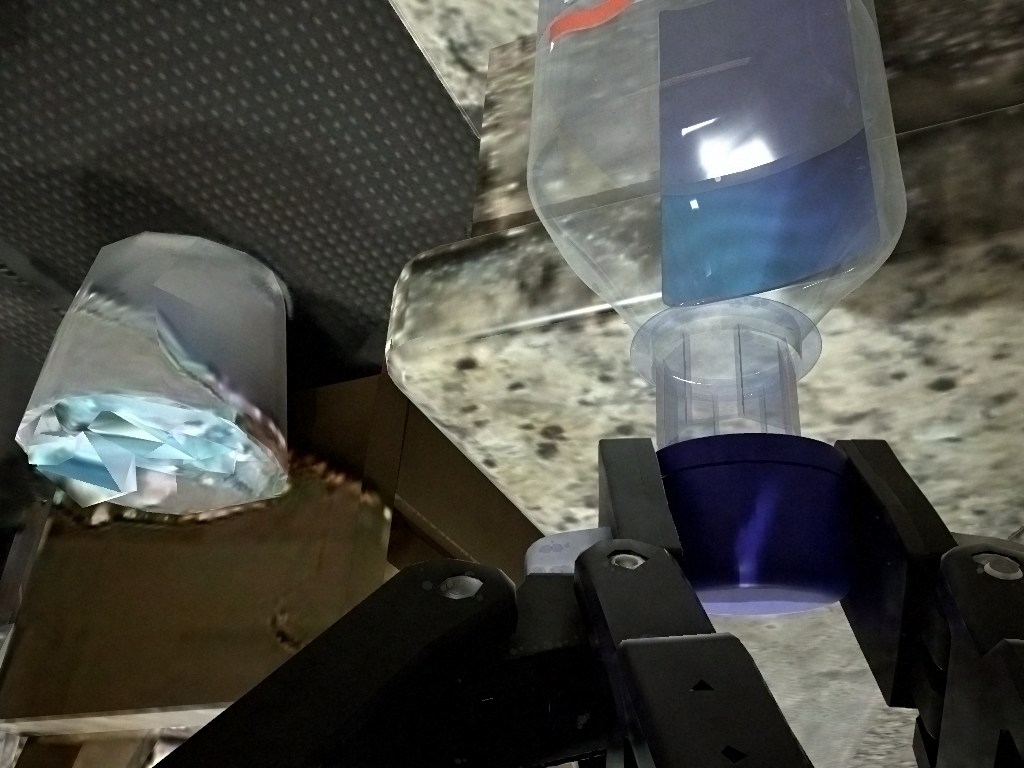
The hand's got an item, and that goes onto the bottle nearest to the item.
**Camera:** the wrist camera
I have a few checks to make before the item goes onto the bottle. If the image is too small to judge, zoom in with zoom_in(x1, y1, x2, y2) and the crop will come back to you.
zoom_in(470, 230, 940, 700)
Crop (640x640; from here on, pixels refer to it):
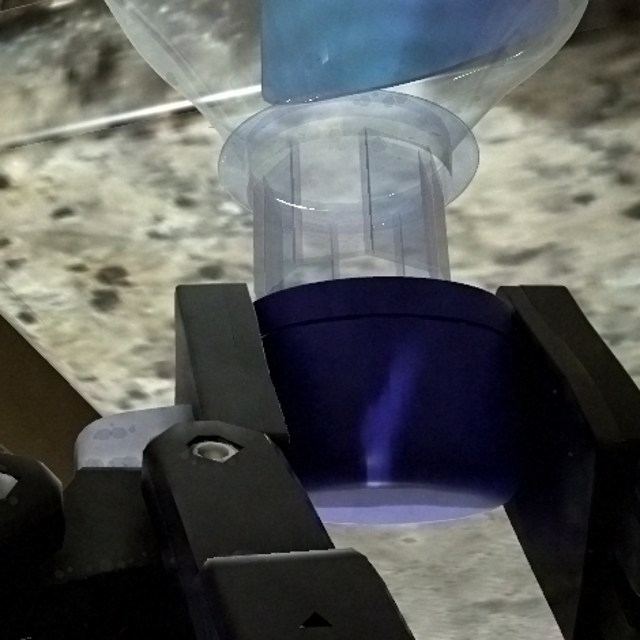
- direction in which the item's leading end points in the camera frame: [0.03, -0.93, 0.36]

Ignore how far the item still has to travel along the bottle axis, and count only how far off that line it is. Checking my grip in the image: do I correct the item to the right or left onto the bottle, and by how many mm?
Left, 2.0 mm
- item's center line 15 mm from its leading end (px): x=378, y=453
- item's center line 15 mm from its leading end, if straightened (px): x=378, y=446
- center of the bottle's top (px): x=353, y=297
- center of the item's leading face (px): x=371, y=318
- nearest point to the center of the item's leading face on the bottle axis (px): x=357, y=374
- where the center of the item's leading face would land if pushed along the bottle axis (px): x=367, y=237
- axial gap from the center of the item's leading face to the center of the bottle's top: 10.2 mm

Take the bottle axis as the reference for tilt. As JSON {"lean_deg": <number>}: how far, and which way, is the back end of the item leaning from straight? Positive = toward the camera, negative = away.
{"lean_deg": -10.3}

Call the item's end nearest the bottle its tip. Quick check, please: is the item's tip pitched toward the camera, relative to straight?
Yes

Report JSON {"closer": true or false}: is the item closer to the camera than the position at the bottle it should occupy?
{"closer": true}

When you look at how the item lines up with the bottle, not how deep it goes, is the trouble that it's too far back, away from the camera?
No
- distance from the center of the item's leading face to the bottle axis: 14.4 mm
